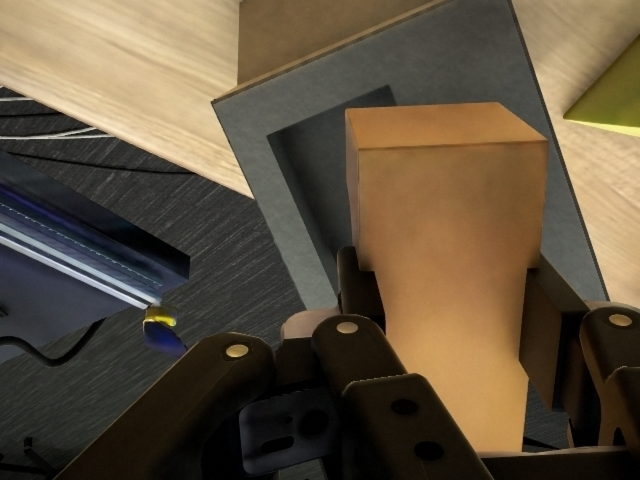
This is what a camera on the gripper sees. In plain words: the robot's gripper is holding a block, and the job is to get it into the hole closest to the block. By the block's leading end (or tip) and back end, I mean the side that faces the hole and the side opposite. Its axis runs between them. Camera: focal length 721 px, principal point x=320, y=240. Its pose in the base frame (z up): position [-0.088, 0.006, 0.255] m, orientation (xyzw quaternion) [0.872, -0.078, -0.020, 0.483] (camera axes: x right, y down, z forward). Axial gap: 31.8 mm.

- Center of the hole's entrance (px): x=374, y=227
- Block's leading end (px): x=417, y=246
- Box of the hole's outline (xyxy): [264, 83, 478, 354]
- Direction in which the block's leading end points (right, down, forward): [-0.04, -0.38, 0.92]
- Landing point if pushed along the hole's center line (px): x=411, y=213
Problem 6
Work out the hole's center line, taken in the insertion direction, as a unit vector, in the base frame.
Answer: [0.00, -0.65, -0.76]
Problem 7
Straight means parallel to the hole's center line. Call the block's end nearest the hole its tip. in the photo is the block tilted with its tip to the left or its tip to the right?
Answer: left
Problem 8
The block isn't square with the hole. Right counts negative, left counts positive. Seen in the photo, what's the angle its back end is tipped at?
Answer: -5°
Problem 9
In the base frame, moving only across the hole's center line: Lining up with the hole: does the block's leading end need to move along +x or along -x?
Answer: -x
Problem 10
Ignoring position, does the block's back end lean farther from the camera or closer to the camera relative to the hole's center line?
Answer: Farther
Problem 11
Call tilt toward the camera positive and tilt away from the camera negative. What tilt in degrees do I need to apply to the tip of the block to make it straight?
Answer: -5°
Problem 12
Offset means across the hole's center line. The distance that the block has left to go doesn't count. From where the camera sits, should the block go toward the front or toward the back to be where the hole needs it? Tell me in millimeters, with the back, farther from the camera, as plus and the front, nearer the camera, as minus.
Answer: +3.3 mm
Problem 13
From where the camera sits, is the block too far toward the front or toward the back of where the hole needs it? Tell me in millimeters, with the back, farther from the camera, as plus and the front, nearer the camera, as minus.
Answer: -3.3 mm
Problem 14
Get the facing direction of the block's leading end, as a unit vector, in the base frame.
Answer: [-0.09, -0.57, -0.82]
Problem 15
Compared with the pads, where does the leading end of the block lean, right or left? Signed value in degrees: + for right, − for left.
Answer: 0
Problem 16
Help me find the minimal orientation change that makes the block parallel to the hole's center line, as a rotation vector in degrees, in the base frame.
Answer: [-5, -4, 3]
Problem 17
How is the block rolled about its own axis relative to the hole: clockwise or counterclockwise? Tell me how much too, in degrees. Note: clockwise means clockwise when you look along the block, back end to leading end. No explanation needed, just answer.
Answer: 21° clockwise
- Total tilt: 7°
